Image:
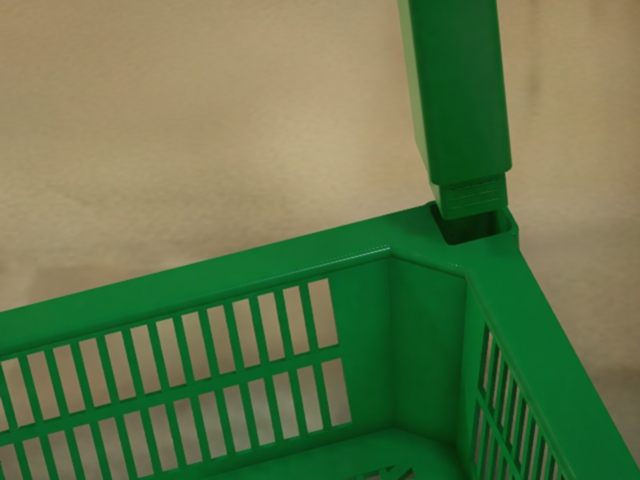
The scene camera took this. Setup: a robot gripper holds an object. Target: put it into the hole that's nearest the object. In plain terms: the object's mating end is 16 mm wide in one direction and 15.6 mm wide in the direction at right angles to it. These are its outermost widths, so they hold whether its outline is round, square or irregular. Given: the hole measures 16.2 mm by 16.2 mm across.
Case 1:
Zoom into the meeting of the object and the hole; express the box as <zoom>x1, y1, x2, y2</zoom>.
<zoom>320, 0, 640, 320</zoom>
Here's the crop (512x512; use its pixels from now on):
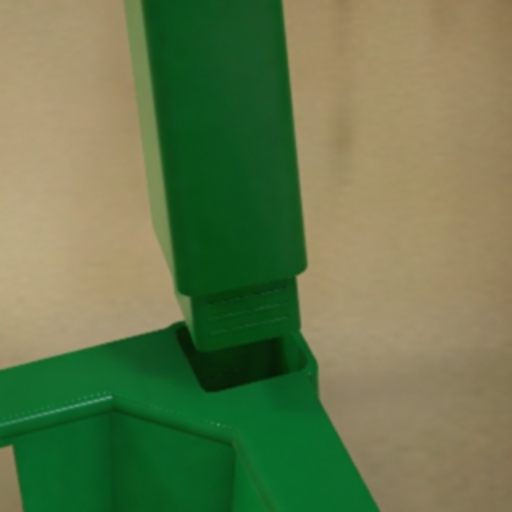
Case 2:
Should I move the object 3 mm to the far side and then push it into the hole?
Not yet. Tilt the object's top 3.5° to the near side, pivoting on its lower end. Roll it 4.7° counterclockwise, as seen from its top. Then make that move, and slide it straight in.
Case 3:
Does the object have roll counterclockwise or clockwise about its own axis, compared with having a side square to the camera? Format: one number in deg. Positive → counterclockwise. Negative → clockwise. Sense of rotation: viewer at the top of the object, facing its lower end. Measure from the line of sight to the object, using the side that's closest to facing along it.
+9.5
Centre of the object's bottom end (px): (238, 313)
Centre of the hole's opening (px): (240, 347)
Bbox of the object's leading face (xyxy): [174, 273, 304, 354]
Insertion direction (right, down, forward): [0.10, 0.76, 0.64]
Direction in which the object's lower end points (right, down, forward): [0.13, 0.80, 0.59]
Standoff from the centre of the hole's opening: 9 mm
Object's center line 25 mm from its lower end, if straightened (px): (228, 175)
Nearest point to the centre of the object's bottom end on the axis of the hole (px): (237, 301)
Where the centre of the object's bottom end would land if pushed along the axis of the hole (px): (242, 360)
